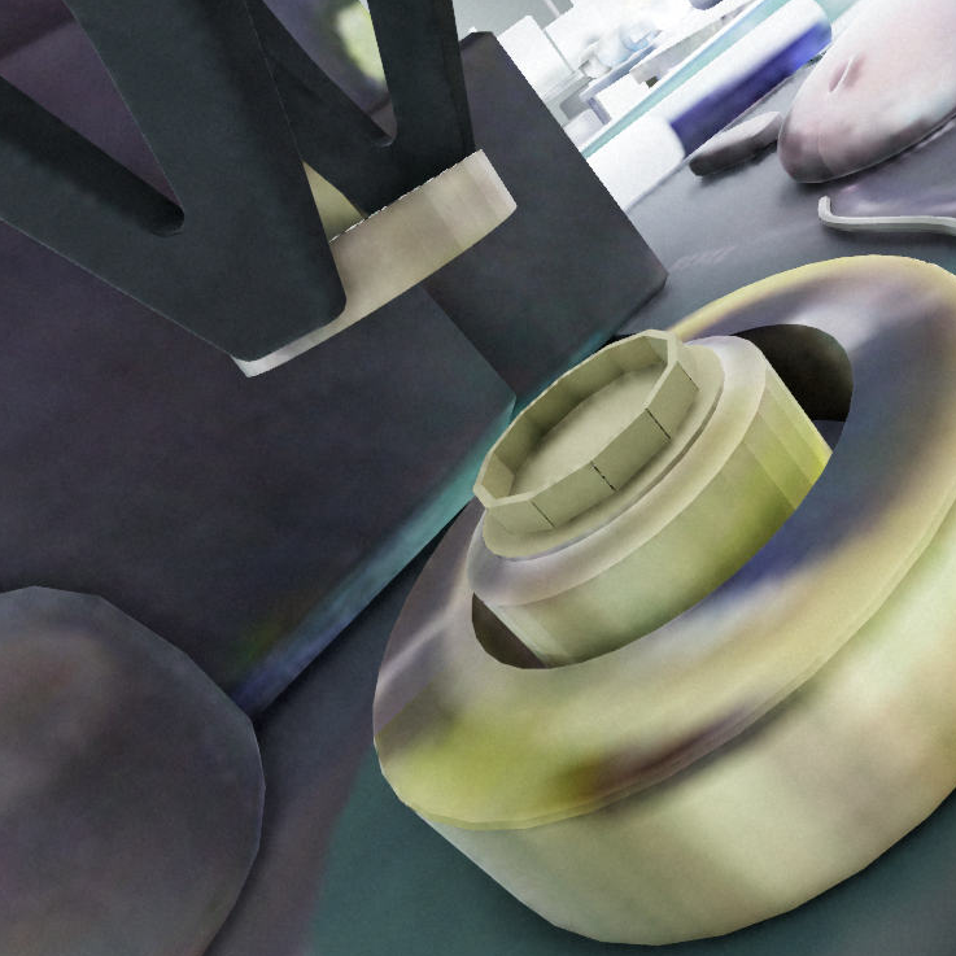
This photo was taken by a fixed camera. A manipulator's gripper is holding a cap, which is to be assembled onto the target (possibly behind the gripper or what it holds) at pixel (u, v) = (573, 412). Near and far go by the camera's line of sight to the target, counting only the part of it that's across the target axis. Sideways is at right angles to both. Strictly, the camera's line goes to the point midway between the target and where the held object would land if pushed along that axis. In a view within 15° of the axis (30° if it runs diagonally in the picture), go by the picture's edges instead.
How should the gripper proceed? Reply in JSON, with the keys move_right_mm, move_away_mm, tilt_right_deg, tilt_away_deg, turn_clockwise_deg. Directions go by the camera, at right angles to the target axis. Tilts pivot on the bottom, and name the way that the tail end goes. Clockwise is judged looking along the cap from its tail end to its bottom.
{"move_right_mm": 7.8, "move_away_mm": -7.7, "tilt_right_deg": -6, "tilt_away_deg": 0, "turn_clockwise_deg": 0}
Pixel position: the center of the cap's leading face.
(386, 285)
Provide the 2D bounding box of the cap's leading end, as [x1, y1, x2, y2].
[246, 205, 516, 376]
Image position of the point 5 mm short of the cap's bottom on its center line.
(363, 252)
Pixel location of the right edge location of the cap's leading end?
(514, 204)
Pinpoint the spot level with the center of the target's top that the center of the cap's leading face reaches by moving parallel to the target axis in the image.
(519, 436)
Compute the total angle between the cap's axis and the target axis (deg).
6.0°
